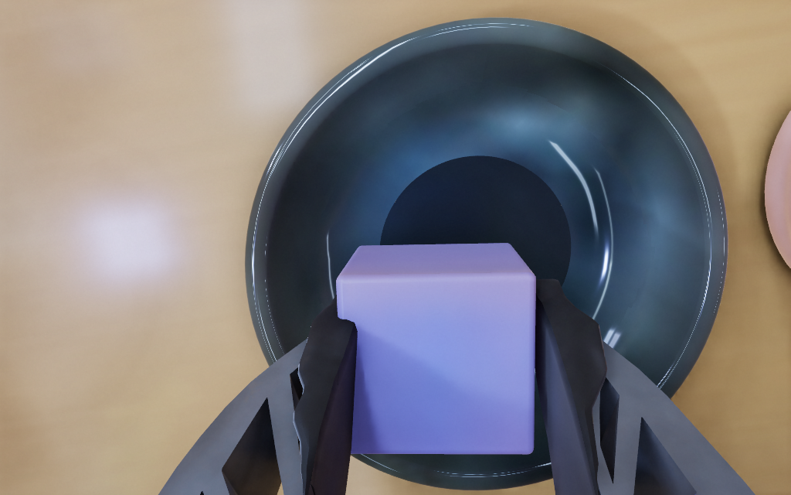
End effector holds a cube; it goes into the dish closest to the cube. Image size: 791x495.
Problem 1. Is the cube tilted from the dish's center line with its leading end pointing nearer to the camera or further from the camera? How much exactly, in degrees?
further, 3 degrees

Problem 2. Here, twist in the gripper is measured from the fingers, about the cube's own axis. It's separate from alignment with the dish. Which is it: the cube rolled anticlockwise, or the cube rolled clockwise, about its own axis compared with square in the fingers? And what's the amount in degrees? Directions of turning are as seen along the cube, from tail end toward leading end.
0 degrees

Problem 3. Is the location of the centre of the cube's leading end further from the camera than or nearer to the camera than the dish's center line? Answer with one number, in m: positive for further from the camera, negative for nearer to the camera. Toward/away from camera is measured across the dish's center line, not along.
0.0055

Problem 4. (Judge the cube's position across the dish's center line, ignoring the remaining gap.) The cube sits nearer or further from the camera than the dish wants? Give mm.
Further, 5.5 mm.
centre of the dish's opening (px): (485,275)
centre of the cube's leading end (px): (435,315)
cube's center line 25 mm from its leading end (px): (436,360)
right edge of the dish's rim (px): (709,223)
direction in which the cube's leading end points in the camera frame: [0.06, -0.17, 0.98]
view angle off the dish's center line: 16 degrees

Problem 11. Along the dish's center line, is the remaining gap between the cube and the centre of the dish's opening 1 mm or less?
yes
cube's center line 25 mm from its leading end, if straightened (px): (439,367)
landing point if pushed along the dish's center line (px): (434,314)
